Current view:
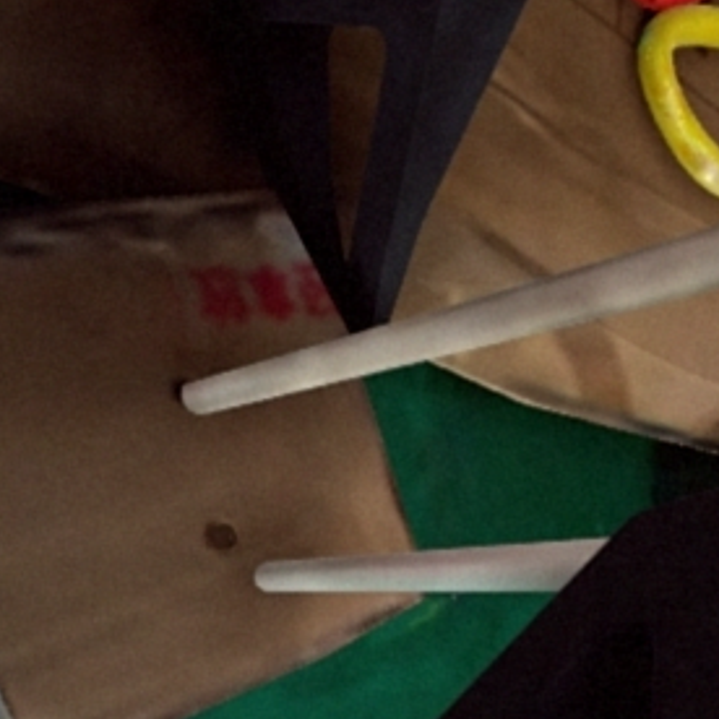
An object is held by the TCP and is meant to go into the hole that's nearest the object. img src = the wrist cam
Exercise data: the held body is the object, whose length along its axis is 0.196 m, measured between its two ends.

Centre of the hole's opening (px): [223, 537]
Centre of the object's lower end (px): [267, 576]
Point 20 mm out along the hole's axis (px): [279, 536]
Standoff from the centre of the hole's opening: 3.1 mm
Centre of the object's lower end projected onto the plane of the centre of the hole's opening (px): [259, 576]
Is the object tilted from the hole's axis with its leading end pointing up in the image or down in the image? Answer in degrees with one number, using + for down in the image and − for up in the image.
2
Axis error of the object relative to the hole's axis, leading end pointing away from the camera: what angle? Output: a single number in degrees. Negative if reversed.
5
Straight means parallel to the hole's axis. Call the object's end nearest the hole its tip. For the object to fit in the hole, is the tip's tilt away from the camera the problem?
Yes
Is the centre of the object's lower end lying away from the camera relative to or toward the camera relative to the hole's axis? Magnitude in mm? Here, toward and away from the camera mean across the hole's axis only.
6.3 mm away
